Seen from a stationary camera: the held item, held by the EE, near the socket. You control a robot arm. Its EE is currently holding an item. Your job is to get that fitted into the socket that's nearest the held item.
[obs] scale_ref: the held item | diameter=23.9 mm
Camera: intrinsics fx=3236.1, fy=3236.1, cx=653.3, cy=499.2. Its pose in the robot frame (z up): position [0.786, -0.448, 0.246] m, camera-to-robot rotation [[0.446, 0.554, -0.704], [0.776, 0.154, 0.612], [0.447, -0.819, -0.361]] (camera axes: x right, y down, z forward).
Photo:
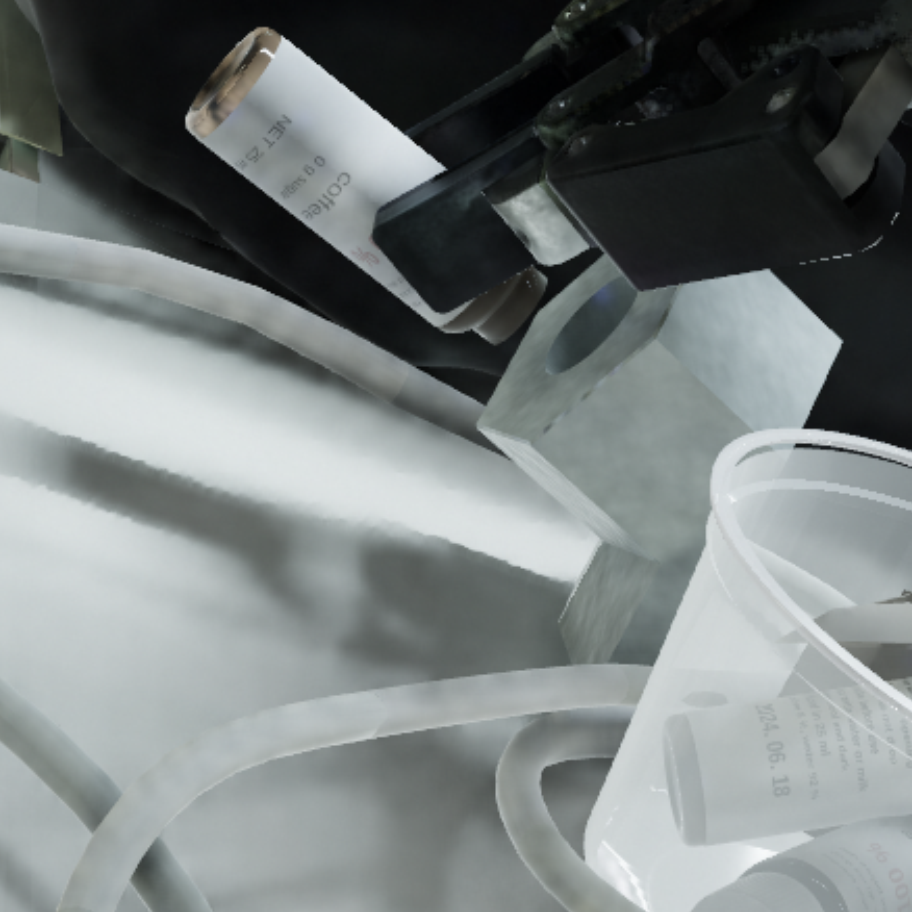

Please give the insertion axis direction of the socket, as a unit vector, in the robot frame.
[0.41, 0.85, -0.34]
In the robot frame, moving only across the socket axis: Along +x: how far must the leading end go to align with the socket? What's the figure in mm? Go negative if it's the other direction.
1
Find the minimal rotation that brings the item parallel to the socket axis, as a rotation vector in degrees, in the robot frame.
[-4, 2, 1]
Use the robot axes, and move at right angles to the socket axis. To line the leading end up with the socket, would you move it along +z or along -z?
+z
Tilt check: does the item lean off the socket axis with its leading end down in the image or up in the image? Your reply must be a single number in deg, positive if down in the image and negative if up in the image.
-4.0
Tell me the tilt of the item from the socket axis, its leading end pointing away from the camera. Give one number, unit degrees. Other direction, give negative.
-1.8
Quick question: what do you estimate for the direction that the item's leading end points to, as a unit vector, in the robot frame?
[0.43, 0.87, -0.26]
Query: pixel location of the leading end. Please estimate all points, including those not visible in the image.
[518, 310]
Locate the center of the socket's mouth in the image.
[592, 323]
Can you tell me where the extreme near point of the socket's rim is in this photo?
[607, 337]
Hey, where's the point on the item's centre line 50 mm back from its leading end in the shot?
[309, 143]
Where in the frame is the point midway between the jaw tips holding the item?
[416, 225]
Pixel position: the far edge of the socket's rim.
[577, 310]
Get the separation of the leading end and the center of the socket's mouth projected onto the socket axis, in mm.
12 mm
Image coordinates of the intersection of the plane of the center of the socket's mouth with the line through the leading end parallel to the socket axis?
[563, 351]
